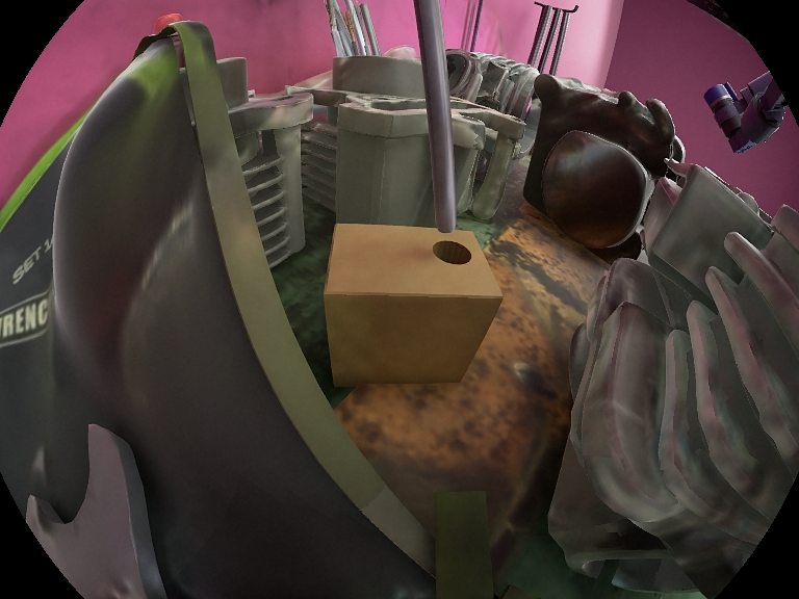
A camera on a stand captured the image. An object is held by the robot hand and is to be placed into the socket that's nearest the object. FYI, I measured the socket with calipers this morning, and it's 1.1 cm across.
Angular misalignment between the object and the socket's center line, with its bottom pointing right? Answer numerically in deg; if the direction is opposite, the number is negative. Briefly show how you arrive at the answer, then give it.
Bottom at (446, 228)
50 mm back along its center line: (428, 19)
If it were straight, that would be at (489, 24)
The difference has a component of 60.2 px left
At about 5.16 px/mm, that's 60.2 / 5.16 = 11.7 mm
Its top leans asin(11.7 / 50) = 14° that way, so its bottom points right
=> +14

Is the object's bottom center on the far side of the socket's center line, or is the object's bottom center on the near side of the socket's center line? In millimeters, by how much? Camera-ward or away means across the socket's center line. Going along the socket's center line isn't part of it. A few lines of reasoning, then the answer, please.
Bottom at (446, 228), socket at (452, 252)
Gap along the axis ≈ 7.9 mm
Pushed straight in, it lands at (440, 253)
Its miss has a component of 4.8 px to the near side
Scale that way ≈ 2.04 px/mm
Offset = 4.8 / 2.04 = 2.4 mm
=> near side, 2.4 mm
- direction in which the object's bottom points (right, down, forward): [0.12, 0.73, 0.67]
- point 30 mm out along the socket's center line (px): (479, 146)
